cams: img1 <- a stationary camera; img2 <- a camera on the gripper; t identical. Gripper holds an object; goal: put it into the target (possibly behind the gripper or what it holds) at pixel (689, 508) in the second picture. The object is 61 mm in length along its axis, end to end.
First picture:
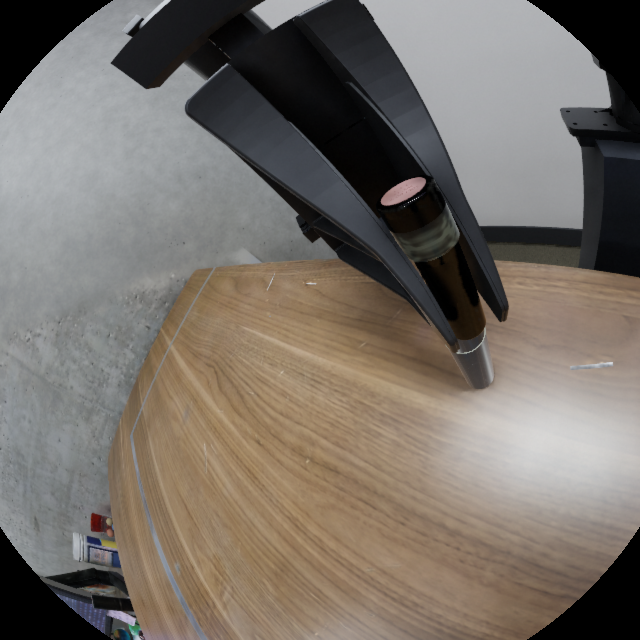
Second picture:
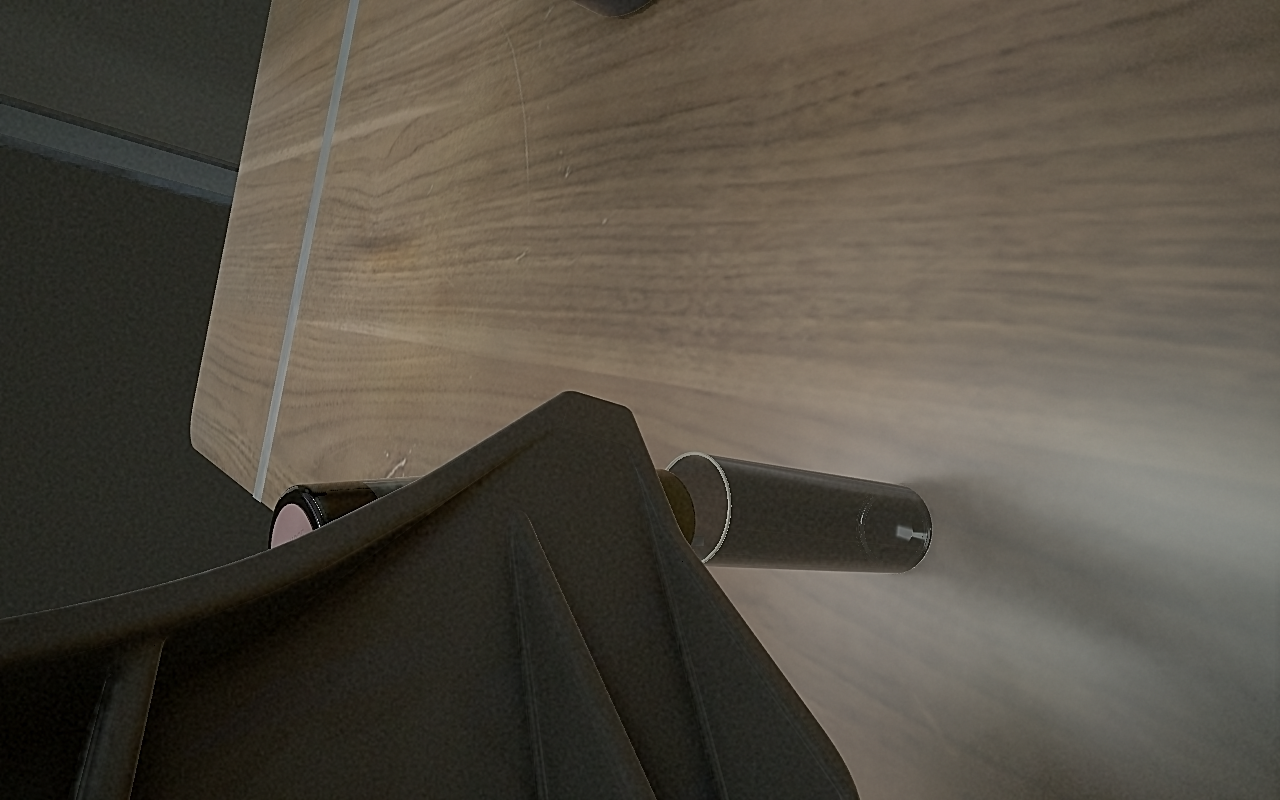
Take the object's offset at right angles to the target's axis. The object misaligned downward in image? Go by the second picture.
Yes

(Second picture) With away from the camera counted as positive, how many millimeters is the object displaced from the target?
2.2 mm

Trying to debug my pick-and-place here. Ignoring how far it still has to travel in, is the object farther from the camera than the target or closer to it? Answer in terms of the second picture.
Farther

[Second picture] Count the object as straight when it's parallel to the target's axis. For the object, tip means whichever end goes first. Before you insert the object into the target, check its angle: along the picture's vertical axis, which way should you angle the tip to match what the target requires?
Down

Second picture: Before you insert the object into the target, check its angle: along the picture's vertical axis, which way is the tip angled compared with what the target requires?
Up

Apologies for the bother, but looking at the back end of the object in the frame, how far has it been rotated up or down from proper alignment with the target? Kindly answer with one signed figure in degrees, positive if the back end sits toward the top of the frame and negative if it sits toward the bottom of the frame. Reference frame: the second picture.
-9°

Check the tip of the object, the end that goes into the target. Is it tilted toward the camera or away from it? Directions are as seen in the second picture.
Away from it
